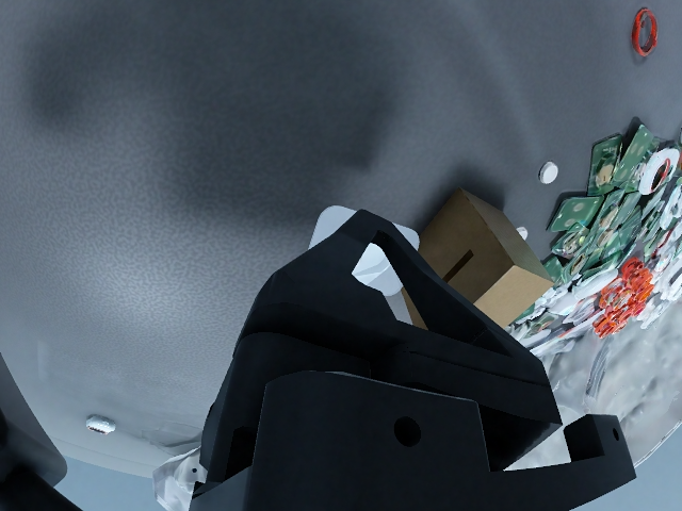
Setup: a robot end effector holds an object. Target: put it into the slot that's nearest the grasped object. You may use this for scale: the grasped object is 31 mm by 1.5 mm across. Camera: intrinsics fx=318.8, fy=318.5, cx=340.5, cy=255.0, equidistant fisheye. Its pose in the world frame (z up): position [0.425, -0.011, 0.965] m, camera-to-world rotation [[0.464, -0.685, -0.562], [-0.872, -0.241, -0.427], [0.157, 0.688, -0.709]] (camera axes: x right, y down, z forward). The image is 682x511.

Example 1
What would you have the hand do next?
Turn the object 26° clockwise, as seen from its back end. Shift the object 7.8 mm closer to the camera. Then push it straight in.
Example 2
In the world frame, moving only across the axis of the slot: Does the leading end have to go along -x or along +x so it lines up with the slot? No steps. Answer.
+x
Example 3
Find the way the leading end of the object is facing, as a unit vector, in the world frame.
[0.02, -1.00, -0.02]
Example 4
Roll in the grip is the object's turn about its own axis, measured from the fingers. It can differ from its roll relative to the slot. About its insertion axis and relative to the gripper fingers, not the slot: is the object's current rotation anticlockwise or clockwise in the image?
anticlockwise
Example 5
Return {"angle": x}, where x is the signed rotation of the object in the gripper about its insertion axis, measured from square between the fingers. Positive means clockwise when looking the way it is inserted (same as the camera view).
{"angle": -27}
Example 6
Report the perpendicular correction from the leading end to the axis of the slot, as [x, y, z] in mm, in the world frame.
[4.6, 0.0, 6.3]
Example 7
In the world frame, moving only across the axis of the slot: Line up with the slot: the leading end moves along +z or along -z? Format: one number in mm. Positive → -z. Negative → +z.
-6.3
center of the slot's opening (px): (448, 277)
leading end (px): (410, 265)
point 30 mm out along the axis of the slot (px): (396, 262)
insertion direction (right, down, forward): [0.87, 0.24, 0.43]
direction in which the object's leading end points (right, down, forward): [0.88, 0.21, 0.43]
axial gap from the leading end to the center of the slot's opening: 16.9 mm
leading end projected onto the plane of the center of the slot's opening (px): (437, 273)
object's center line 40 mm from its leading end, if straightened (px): (329, 242)
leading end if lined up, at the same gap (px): (420, 269)
